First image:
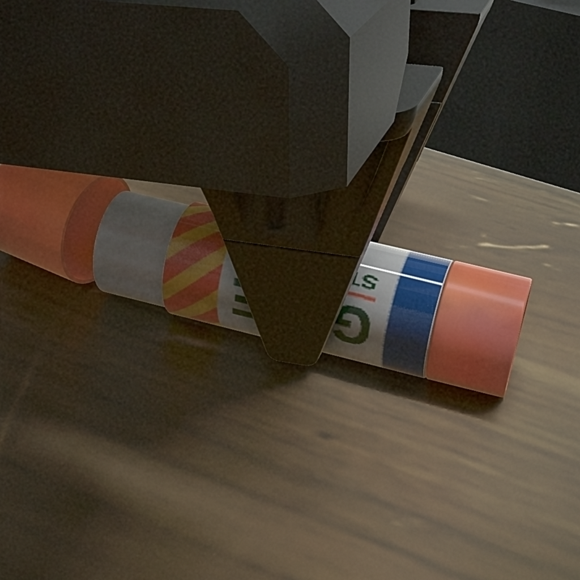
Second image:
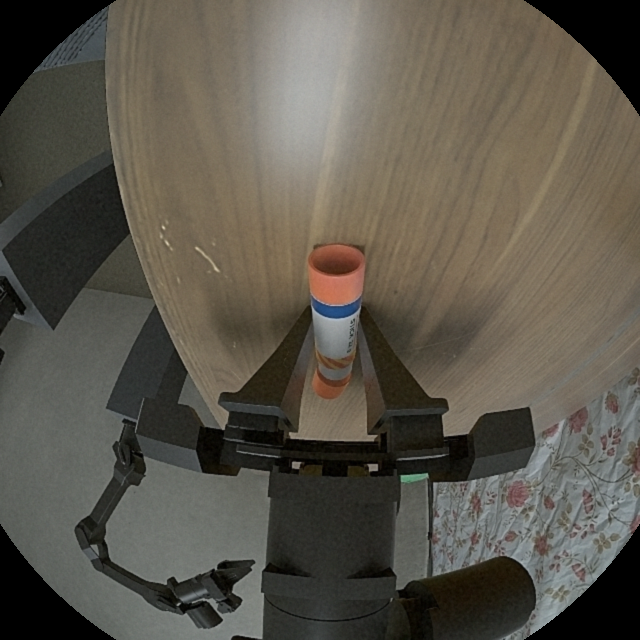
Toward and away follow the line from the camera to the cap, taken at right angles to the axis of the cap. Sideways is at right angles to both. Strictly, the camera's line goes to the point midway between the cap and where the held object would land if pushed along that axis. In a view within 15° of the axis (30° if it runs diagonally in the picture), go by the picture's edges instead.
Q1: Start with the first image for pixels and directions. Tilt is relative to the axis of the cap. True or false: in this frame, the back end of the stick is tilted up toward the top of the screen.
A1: True
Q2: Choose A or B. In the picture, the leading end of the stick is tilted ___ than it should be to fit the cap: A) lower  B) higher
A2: A
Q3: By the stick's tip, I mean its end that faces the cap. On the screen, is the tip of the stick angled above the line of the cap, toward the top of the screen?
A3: No
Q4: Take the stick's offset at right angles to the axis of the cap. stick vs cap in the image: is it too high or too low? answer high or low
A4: low
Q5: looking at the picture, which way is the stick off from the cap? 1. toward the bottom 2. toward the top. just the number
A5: 1
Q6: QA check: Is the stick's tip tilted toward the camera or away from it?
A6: The tip is tilted 10° toward the camera.
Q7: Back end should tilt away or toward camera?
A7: toward
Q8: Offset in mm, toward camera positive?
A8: -1 mm
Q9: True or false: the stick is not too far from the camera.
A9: False
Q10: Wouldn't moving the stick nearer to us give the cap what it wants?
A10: Yes
